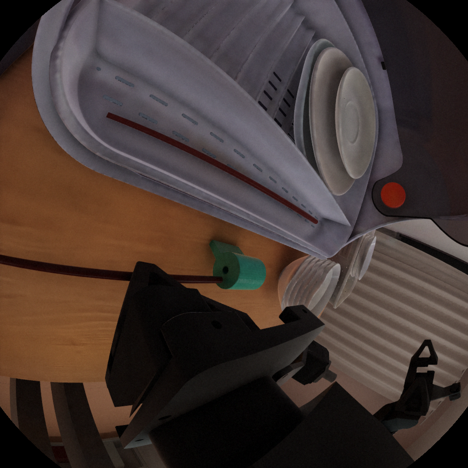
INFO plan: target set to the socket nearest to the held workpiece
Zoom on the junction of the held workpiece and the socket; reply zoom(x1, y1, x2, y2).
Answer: zoom(170, 230, 270, 330)
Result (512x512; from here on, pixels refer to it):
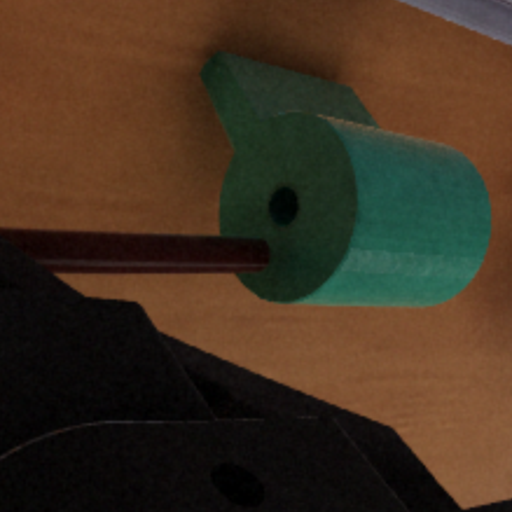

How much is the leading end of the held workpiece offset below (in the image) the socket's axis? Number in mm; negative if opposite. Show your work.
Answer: Leading end at (256, 254), socket at (283, 206)
Gap along the axis ≈ 4.3 mm
Pushed straight in, it lands at (273, 255)
Its miss has a component of 50.4 px toward the bottom of the picture
Scale that way ≈ 5.49 px/mm
Offset = 50.4 / 5.49 = 9.2 mm
So: 9.2

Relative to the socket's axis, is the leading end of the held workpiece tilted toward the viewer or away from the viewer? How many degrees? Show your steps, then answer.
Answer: Leading end at (256, 254)
30 mm back along its center line: (130, 253)
If it were straight, that would be at (122, 241)
The difference has a component of 8.6 px toward the viewer
At about 3.83 px/mm, that's 8.6 / 3.83 = 2.2 mm
Its rear end leans asin(2.2 / 30) = 4° that way, so its leading end points away from the viewer
So: 4° away

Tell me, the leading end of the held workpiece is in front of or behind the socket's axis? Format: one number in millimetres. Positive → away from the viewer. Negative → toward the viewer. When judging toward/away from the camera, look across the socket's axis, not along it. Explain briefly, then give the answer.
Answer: Leading end at (256, 254), socket at (283, 206)
Gap along the axis ≈ 4.3 mm
Pushed straight in, it lands at (273, 255)
Its miss has a component of 4.6 px away from the viewer
Scale that way ≈ 3.94 px/mm
Offset = 4.6 / 3.94 = 1.2 mm
So: 1.2

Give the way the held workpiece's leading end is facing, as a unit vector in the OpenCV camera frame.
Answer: [0.61, 0.17, 0.77]

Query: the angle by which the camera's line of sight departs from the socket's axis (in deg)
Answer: 44

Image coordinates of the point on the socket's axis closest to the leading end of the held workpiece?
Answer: (267, 204)

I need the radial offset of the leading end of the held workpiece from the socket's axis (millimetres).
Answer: 9.3
